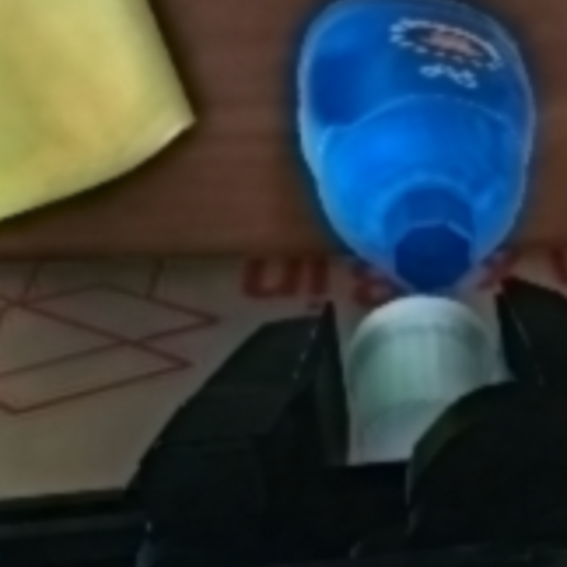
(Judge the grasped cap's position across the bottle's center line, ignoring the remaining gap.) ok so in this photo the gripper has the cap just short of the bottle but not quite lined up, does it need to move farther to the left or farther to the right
farther to the right
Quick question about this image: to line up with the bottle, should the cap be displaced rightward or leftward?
It should be displaced rightward.
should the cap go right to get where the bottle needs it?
yes
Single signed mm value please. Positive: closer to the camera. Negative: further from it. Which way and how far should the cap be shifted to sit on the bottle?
-1.9
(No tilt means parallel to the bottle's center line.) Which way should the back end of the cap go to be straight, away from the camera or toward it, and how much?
Away from the camera, 5 degrees.
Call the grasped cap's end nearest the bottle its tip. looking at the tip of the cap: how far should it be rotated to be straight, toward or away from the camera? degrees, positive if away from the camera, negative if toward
-5°
